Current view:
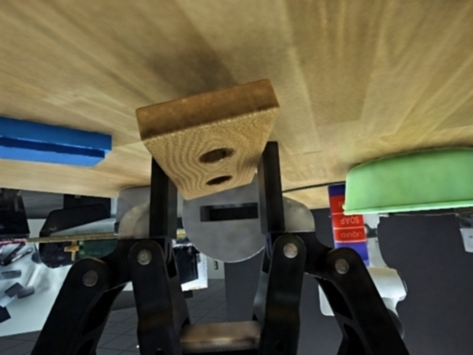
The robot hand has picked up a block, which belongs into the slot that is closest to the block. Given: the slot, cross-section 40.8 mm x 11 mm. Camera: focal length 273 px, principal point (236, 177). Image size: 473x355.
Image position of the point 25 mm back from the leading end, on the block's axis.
(215, 172)

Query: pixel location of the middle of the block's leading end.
(216, 183)

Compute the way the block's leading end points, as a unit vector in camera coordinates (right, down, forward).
[-0.04, 0.26, 0.96]

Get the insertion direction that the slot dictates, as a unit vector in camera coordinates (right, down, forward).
[0.07, 0.17, 0.98]

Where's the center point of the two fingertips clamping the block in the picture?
(216, 147)

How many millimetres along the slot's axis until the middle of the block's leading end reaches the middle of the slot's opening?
Can't tell exactly when looking along the axis: roughly 13 to 33 mm. A look from the side would help.

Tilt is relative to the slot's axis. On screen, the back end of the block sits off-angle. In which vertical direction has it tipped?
Up

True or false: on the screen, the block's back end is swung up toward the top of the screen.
True

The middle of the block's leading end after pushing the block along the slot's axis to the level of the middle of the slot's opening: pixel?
(222, 190)

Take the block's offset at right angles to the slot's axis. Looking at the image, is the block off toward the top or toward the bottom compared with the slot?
It's off toward the top of the image.

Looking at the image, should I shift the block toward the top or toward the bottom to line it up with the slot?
Shift it toward the bottom of the image.

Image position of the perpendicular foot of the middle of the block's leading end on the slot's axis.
(224, 209)

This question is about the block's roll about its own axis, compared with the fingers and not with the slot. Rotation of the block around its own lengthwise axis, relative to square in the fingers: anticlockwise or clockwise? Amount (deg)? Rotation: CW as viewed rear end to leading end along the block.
13.9° anticlockwise

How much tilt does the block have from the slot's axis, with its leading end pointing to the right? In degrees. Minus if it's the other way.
-6.2

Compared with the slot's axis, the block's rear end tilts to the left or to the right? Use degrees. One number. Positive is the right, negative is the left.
6.2

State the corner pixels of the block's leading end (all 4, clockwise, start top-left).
(181, 184), (246, 167), (251, 183), (185, 201)

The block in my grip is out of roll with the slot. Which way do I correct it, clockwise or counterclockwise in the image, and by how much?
Clockwise, by 12.6°.

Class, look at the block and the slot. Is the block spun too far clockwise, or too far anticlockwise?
anticlockwise
